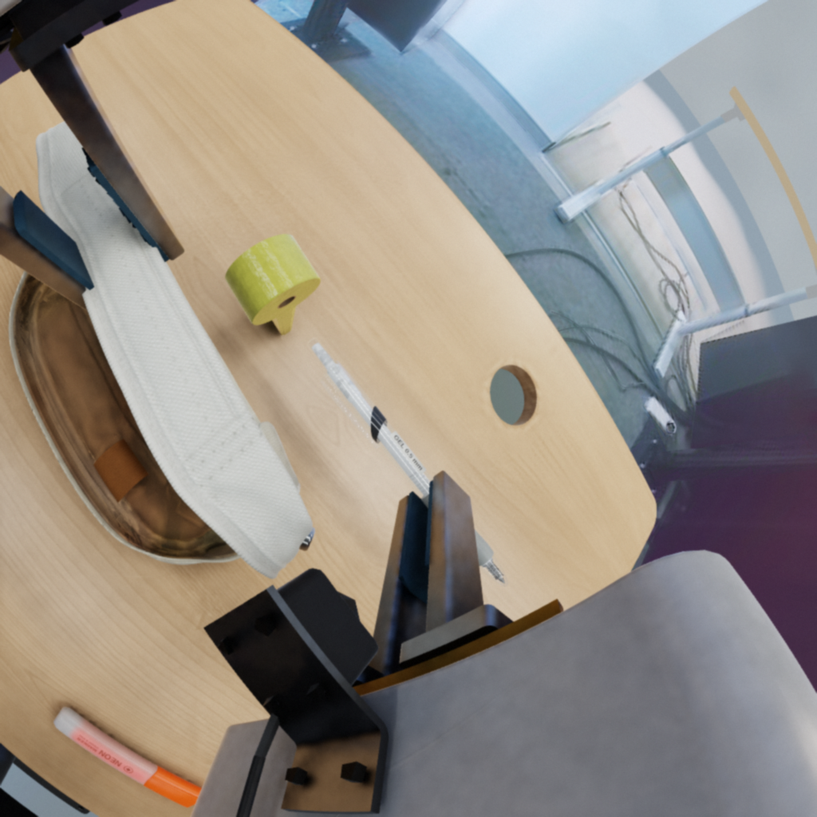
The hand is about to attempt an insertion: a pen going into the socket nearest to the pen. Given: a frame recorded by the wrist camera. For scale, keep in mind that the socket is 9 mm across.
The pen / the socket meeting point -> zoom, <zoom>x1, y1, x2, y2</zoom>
<zoom>240, 290, 380, 430</zoom>
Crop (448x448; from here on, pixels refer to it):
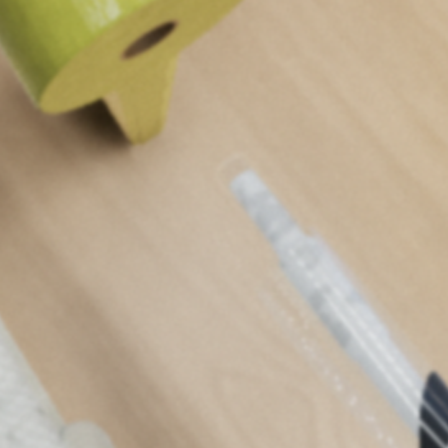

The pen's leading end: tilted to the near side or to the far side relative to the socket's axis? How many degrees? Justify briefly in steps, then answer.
If it were straight, the pen would be seen about 83° from end-on
It's seen about 71° from end-on
Its tail end leans 83 - 71 = 12° to the near side, so its leading end points to the far side
Answer: far side, 12 deg

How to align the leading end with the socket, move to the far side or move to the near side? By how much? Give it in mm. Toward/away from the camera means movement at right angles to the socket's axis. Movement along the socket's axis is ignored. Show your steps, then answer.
Leading end at x=228, y=163, socket at x=149, y=40
Gap along the axis ≈ 21.5 mm
Pushed straight in, it lands at x=151, y=43
Its miss has a component of 3.9 px to the far side
Scale that way ≈ 1.55 px/mm
Offset = 3.9 / 1.55 = 2.5 mm
Answer: near side, 2.5 mm

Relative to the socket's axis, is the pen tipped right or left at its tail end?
right
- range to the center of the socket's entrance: 19.1 cm
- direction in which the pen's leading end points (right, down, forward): [-0.62, -0.78, 0.05]
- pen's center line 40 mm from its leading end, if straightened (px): x=378, y=390
